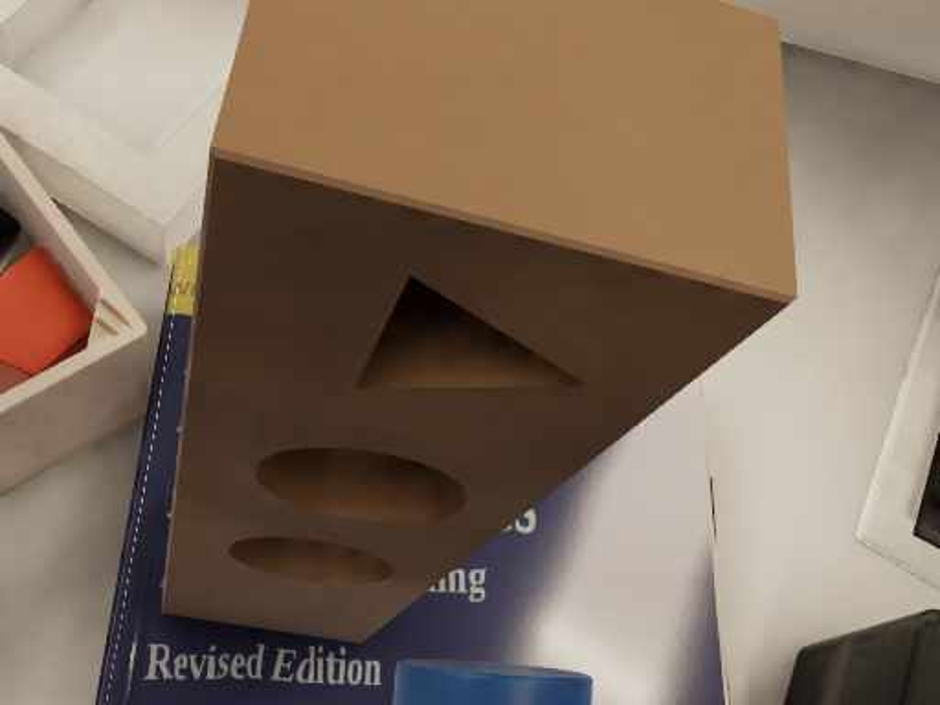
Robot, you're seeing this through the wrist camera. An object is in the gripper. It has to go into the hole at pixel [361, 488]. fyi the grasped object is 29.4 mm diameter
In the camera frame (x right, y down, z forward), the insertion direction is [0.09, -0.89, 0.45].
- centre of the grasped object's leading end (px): (494, 667)
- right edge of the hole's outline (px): (467, 500)
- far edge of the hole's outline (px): (364, 520)
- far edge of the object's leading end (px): (487, 661)
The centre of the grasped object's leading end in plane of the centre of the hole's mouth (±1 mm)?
no
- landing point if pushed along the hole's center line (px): (507, 509)
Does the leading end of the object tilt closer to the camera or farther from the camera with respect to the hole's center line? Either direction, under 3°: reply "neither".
closer
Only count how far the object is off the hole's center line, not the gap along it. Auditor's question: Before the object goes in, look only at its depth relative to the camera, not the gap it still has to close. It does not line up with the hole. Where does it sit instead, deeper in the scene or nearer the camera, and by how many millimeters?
Deeper in the scene, 2 mm
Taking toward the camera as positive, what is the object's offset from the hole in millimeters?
-2 mm
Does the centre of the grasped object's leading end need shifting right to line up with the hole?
no
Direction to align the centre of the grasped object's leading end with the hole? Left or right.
left
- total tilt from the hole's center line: 12.8°
